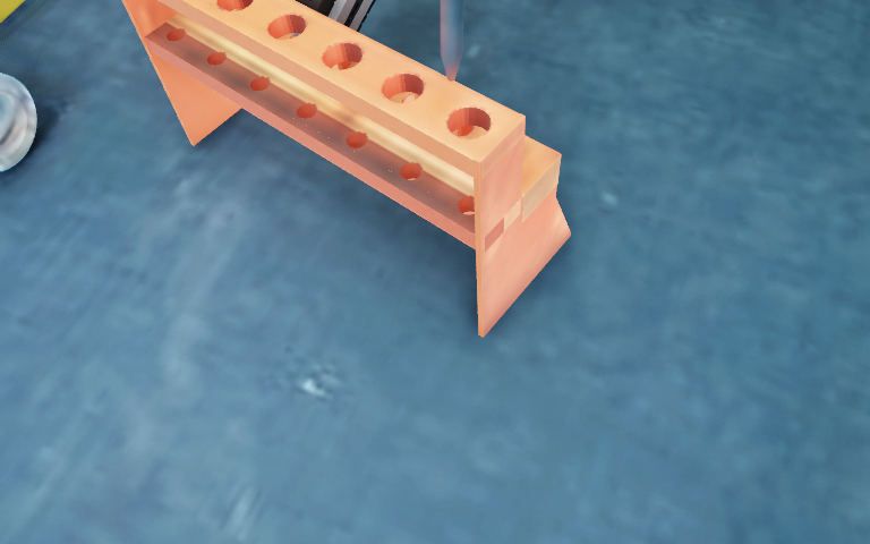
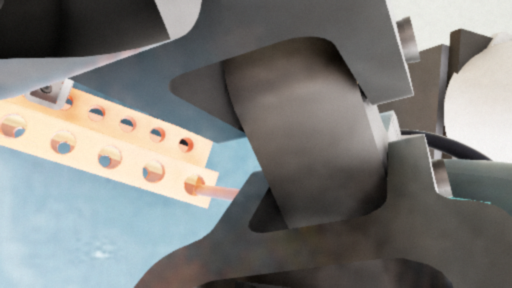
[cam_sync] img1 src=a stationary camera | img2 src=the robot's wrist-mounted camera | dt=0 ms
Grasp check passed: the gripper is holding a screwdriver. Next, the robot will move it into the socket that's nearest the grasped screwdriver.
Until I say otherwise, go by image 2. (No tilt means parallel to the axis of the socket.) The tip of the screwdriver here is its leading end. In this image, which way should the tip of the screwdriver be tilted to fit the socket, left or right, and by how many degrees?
Right, 4 degrees

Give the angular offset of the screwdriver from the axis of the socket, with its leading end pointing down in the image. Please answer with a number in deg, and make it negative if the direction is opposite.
0

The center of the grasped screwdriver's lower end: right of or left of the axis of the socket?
left

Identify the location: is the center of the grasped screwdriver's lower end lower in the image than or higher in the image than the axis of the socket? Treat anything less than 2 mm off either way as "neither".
neither

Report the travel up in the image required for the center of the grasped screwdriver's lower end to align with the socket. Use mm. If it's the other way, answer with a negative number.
1.5

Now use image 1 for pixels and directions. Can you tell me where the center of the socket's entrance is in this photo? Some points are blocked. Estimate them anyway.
(469, 122)

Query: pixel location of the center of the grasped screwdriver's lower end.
(451, 78)

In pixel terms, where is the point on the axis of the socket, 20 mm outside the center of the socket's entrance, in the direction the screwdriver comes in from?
(467, 67)

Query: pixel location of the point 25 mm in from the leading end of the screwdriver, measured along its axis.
(452, 0)

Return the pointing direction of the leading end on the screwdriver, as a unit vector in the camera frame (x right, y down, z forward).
[0.01, 0.54, 0.84]

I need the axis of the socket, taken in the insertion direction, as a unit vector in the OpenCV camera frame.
[0.06, 0.56, 0.83]

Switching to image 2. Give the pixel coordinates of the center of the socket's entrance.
(194, 185)

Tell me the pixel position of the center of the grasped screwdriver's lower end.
(194, 189)

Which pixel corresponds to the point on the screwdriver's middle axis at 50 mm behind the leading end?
(228, 194)

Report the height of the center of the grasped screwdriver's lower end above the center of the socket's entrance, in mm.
16.5 mm

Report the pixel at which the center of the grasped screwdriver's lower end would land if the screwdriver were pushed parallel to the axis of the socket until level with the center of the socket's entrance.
(187, 187)

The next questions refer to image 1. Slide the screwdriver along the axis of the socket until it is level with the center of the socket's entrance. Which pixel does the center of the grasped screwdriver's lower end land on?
(453, 122)
